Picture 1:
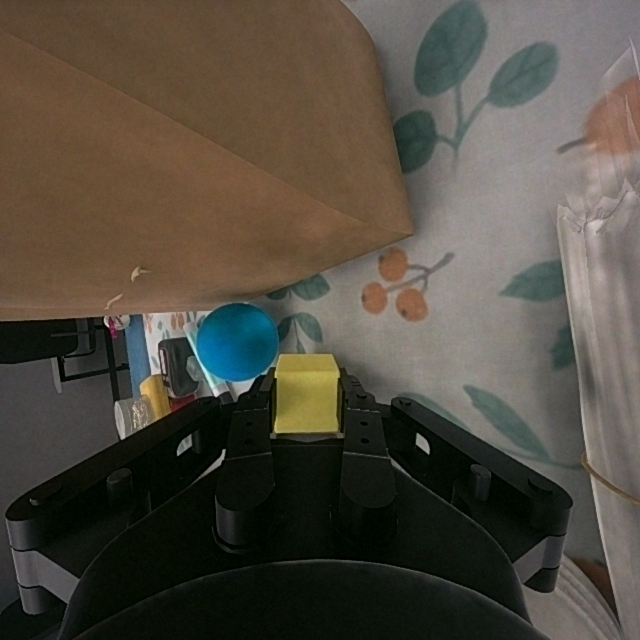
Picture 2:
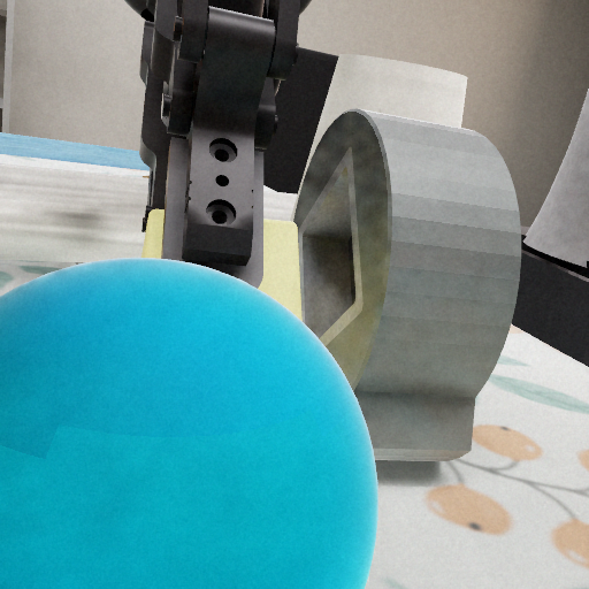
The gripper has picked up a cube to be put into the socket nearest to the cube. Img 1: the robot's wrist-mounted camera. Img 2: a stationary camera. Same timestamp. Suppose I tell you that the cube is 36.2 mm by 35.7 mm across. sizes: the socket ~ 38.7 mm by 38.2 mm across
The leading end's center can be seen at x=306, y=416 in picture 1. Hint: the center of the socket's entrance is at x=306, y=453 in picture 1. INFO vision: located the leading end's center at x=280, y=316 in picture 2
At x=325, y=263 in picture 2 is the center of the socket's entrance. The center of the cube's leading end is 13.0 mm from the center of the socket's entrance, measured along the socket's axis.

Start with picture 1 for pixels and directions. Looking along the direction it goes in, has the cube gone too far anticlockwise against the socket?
Yes
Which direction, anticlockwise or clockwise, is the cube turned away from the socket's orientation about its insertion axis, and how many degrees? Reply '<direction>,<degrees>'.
anticlockwise,2
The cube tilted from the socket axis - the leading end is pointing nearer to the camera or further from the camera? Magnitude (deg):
0 degrees
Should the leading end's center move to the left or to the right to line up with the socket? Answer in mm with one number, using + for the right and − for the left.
+0.6
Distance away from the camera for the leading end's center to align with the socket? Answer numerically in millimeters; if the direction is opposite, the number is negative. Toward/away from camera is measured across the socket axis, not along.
-17.0
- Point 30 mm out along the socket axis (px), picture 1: x=307, y=404
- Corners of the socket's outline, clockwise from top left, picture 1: x=276, y=433, x=336, y=433, x=344, y=480, x=266, y=480
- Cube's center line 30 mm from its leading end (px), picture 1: x=306, y=371
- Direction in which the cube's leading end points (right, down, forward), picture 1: [-0.02, 0.99, 0.14]
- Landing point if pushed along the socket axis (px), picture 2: x=329, y=320
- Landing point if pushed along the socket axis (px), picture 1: x=305, y=435
